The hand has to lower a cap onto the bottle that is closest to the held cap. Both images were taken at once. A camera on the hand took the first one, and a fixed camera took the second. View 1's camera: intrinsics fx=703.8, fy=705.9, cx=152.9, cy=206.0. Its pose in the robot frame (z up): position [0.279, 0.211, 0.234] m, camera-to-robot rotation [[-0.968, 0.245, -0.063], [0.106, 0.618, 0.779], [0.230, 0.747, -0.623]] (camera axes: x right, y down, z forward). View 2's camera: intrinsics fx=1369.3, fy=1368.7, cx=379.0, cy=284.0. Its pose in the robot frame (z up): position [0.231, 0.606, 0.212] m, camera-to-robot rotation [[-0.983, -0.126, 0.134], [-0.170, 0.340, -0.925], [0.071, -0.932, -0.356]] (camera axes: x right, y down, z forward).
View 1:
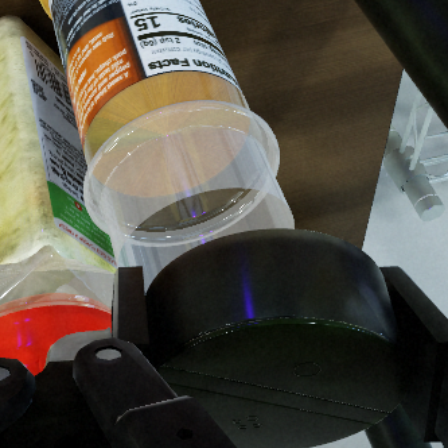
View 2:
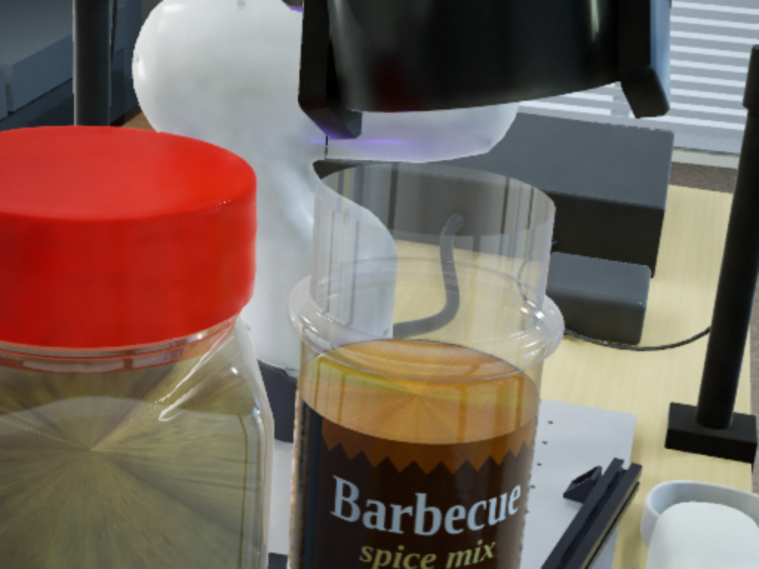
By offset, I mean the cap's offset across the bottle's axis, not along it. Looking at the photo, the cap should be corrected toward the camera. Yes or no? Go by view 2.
Yes
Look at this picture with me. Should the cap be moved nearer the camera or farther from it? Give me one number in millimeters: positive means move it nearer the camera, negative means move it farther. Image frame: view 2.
+2.8 mm
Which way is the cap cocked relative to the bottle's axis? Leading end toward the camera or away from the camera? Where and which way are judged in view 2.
Toward
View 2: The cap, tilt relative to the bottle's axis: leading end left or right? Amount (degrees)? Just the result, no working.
Right, 11.5°
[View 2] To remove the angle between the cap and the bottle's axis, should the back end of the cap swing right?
Yes
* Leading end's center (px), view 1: x=262, y=306
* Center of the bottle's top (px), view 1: x=186, y=189
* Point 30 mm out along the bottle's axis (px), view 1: x=218, y=279
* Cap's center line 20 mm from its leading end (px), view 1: x=274, y=386
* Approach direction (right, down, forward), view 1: [-0.23, -0.75, 0.62]
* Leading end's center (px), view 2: x=485, y=87
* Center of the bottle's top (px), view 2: x=427, y=298
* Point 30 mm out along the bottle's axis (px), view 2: x=440, y=150
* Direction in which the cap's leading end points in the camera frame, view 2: [0.12, 0.96, 0.24]
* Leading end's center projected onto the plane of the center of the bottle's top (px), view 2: x=464, y=296
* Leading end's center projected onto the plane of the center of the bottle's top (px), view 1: x=211, y=174
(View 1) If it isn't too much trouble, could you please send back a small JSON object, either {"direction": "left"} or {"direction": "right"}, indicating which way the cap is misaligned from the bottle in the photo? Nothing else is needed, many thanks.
{"direction": "right"}
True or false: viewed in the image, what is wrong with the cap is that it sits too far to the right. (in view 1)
True
